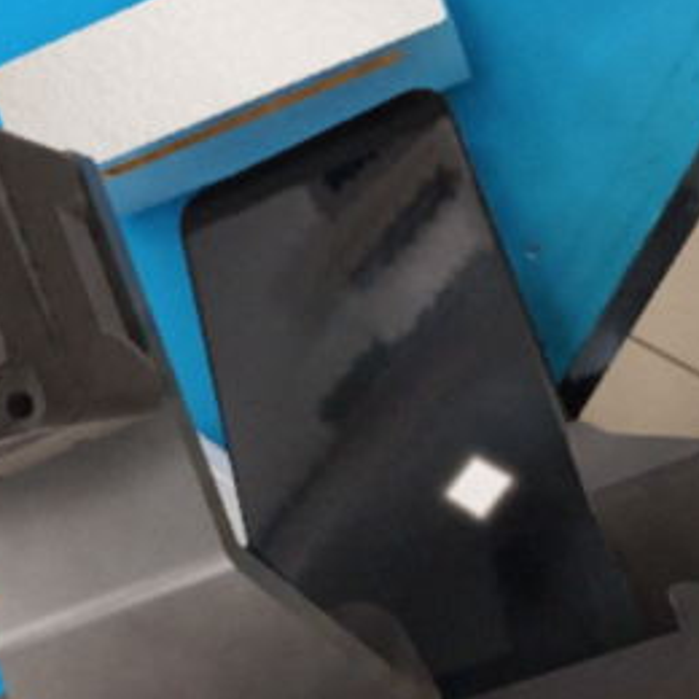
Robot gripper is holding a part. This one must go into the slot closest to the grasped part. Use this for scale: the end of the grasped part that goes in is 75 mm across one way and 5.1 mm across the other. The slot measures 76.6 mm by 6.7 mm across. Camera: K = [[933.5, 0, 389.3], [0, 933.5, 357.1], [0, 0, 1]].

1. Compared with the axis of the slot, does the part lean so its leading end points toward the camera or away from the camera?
Away

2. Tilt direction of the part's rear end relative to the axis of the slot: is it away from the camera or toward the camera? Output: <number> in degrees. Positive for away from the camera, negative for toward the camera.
-21

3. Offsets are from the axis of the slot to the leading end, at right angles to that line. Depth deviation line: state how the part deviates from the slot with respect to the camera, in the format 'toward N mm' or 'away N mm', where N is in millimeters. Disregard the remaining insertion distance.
away 6.7 mm

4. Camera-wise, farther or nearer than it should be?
Farther

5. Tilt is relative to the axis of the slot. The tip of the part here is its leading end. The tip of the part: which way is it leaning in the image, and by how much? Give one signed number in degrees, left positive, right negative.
-3°

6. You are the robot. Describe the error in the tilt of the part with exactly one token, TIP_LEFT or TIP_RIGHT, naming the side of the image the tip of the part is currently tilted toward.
TIP_RIGHT
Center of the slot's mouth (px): [243, 118]
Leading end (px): [305, 143]
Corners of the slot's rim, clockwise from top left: [103, 171], [386, 54], [392, 62], [116, 175]
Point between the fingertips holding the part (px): [417, 509]
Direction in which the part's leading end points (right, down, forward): [-0.26, -0.88, 0.39]
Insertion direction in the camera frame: [-0.32, -0.95, 0.04]
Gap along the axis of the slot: 8.7 mm
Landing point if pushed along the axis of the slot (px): [295, 111]
